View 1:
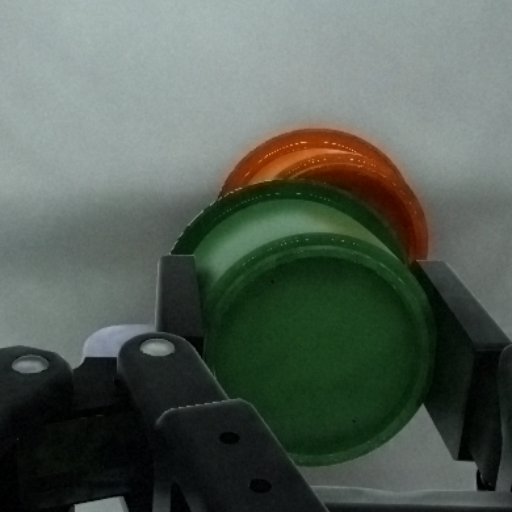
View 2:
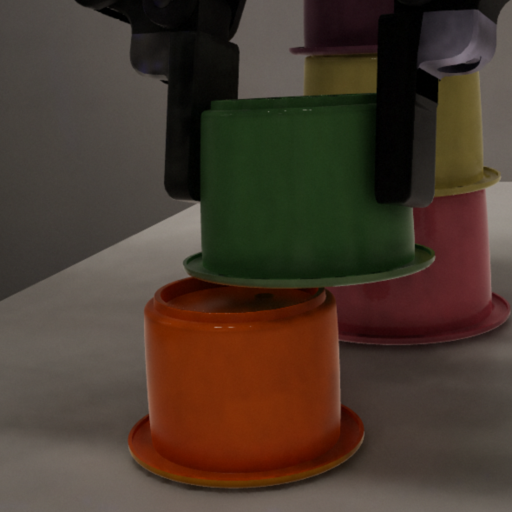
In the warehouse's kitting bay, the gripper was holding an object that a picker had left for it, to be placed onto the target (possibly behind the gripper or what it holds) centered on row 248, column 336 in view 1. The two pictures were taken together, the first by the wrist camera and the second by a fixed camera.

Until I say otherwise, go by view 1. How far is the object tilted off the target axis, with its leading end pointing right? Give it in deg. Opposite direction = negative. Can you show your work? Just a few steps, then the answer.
Leading end at (284, 304)
30 mm back along its center line: (310, 346)
If it were straight, that would be at (306, 338)
The difference has a component of 4.1 px right
At about 5.53 px/mm, that's 4.1 / 5.53 = 0.7 mm
Its rear end leans asin(0.7 / 30) = 1° that way, so its leading end points left
=> -1

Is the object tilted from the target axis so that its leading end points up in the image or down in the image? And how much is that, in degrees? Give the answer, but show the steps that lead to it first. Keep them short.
Leading end at (284, 304)
30 mm back along its center line: (310, 346)
If it were straight, that would be at (306, 338)
The difference has a component of 7.6 px down in the image
At about 5.33 px/mm, that's 7.6 / 5.33 = 1.4 mm
Its rear end leans asin(1.4 / 30) = 3° that way, so its leading end points up in the image
=> Up, 3 degrees

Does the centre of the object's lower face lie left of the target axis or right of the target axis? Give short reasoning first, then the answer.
Leading end at (284, 304), target at (336, 248)
Gap along the axis ≈ 3.3 mm
Pushed straight on, it lands at (282, 300)
Its miss has a component of 52.2 px left
Scale that way ≈ 4.61 px/mm
Offset = 52.2 / 4.61 = 11.3 mm
=> Left

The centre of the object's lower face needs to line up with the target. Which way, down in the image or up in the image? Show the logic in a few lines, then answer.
Leading end at (284, 304), target at (336, 248)
Gap along the axis ≈ 3.3 mm
Pushed straight on, it lands at (282, 300)
Its miss has a component of 53.1 px down in the image
Scale that way ≈ 4.5 px/mm
Offset = 53.1 / 4.5 = 11.8 mm
=> Up
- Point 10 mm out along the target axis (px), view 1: (346, 255)
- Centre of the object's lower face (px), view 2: (308, 265)
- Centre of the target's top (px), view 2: (239, 289)
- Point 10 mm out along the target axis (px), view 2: (237, 243)
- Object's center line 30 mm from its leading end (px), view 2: (302, 128)
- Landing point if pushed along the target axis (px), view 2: (308, 280)

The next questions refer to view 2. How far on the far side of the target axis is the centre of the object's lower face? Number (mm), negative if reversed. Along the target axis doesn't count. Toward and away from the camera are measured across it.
6.1
